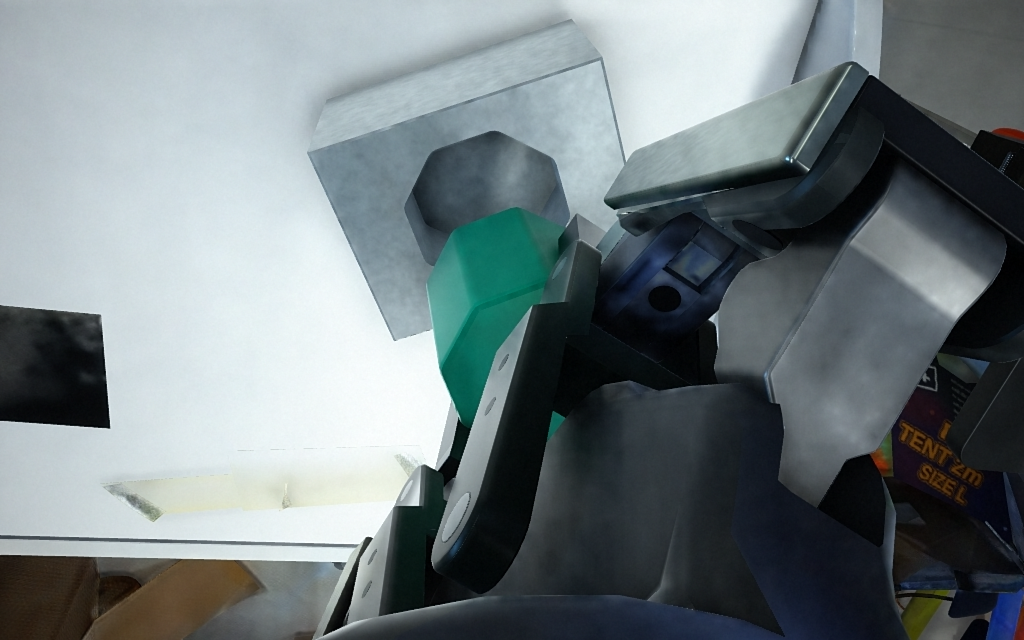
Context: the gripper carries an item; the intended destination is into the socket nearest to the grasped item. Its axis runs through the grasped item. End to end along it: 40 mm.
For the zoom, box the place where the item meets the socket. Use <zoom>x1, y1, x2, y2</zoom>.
<zoom>350, 110, 700, 460</zoom>
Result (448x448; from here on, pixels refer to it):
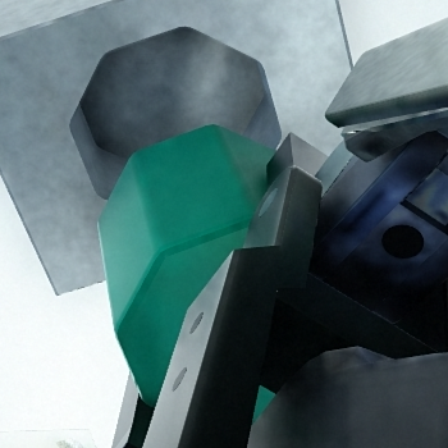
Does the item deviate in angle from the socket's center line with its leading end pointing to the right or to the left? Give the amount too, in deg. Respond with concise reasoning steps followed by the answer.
Leading end at [203, 222]
10 mm back along its center line: [212, 246]
If it were straight, that would be at [208, 248]
The difference has a component of 4.1 px to the right
At about 5.37 px/mm, that's 4.1 / 5.37 = 0.8 mm
Its tail end leans asin(0.8 / 10) = 5° that way, so its leading end points to the left
=> Left, 5 degrees
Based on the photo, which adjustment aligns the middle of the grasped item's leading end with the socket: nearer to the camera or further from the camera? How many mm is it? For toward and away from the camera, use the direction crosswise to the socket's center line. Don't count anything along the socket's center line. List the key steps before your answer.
Leading end at [203, 222], socket at [177, 131]
Gap along the axis ≈ 16.4 mm
Pushed straight in, it lands at [196, 184]
Its miss has a component of 55.5 px further from the camera
Scale that way ≈ 4.41 px/mm
Offset = 55.5 / 4.41 = 12.6 mm
=> Nearer, 12.6 mm
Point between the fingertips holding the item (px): [255, 278]
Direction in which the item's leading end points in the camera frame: [-0.17, -0.48, 0.86]
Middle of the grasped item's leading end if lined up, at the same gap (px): [184, 167]
